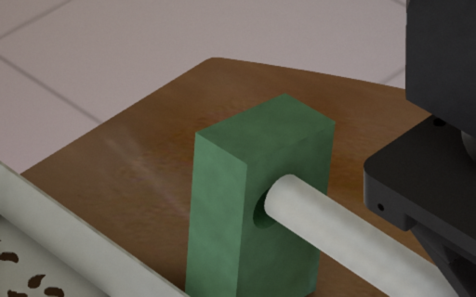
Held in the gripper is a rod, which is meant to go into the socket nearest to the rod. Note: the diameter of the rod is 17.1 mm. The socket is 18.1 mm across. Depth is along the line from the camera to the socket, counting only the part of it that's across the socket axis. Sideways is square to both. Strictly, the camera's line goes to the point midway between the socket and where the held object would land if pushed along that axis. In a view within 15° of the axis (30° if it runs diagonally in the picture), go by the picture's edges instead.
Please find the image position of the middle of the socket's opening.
(270, 206)
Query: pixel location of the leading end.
(281, 195)
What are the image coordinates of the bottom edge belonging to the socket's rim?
(257, 227)
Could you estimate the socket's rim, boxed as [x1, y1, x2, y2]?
[252, 183, 288, 229]
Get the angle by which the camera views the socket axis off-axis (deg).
56
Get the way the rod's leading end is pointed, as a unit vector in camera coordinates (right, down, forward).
[-0.69, -0.44, 0.58]
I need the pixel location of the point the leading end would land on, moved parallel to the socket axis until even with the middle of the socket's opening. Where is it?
(273, 190)
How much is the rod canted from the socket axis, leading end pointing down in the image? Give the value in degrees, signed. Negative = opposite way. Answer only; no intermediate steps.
-1
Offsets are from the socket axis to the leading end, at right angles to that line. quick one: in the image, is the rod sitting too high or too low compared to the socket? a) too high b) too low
a
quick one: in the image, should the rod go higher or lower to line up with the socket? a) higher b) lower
b
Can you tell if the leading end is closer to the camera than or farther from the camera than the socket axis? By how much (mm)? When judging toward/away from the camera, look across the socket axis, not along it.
4 mm closer
